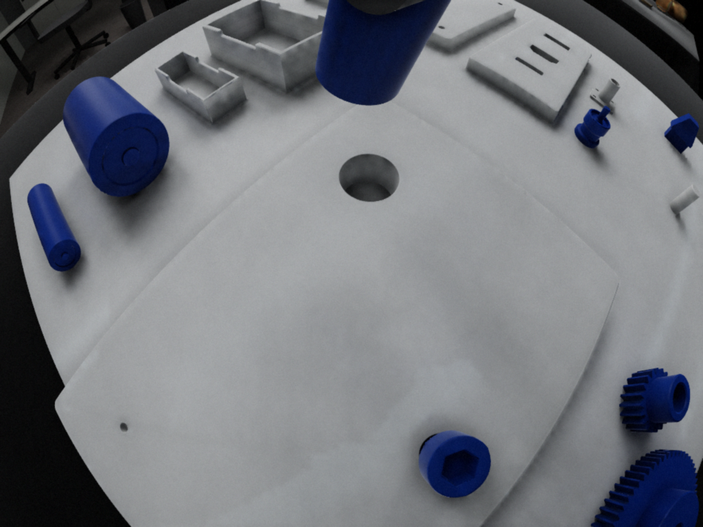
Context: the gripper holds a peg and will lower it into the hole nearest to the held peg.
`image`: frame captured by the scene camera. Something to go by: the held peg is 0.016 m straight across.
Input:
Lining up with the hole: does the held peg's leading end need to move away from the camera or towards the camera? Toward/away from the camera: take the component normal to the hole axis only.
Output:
away
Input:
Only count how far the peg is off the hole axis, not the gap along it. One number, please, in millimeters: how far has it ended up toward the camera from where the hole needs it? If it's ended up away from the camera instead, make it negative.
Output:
+4.1 mm
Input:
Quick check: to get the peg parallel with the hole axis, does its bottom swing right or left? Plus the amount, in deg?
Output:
right, 13 degrees
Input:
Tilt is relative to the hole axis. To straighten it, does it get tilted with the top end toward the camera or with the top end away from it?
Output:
Top away
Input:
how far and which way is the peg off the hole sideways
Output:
3.7 mm left
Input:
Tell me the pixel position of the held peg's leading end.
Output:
(358, 74)
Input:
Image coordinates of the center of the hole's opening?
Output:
(369, 176)
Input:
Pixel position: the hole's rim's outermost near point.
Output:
(368, 201)
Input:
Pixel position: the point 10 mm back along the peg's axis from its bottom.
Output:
(373, 34)
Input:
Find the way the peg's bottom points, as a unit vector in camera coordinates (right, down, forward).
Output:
[-0.22, 0.19, 0.96]
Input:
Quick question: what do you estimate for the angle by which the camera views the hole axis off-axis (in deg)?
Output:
38 degrees
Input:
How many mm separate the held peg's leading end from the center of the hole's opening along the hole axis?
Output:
36.9 mm
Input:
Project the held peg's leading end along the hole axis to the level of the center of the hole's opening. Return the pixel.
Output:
(355, 187)
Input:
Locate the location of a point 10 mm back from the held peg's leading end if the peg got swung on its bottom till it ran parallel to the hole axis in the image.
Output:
(360, 27)
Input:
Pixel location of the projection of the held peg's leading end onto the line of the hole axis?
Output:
(379, 64)
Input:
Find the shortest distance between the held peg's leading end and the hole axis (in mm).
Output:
5.5 mm
